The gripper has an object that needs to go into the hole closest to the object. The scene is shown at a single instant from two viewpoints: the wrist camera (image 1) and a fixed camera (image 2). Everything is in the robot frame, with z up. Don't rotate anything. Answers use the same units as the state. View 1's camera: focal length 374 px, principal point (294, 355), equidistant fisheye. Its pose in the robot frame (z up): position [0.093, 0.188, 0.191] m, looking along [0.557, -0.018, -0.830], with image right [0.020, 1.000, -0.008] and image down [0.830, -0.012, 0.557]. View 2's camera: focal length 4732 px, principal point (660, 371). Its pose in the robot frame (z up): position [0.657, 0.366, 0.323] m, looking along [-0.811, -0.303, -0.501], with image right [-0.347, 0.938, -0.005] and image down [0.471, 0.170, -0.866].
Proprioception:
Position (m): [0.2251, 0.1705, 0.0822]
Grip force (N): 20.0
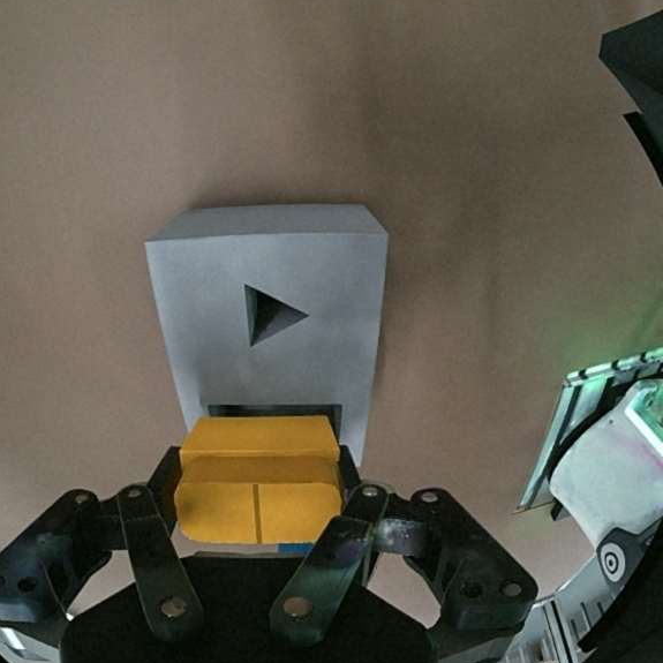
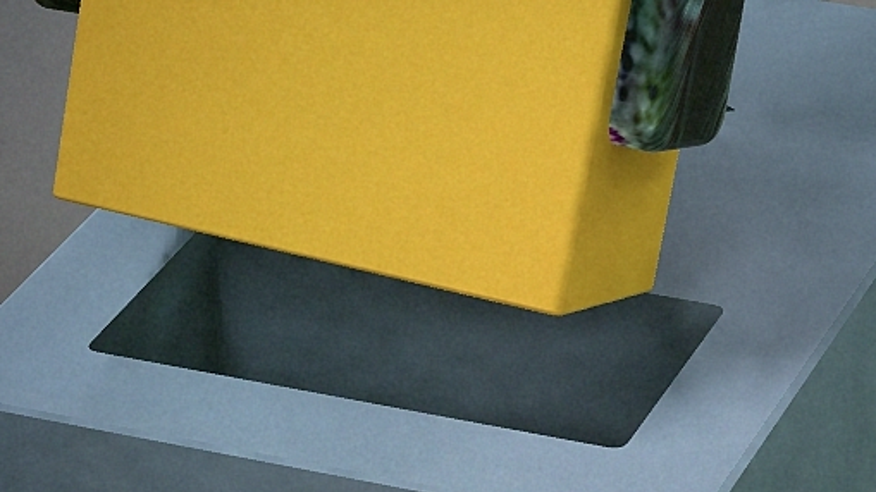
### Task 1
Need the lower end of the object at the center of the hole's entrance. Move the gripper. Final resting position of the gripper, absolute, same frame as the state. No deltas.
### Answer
[0.2239, 0.1761, 0.0718]
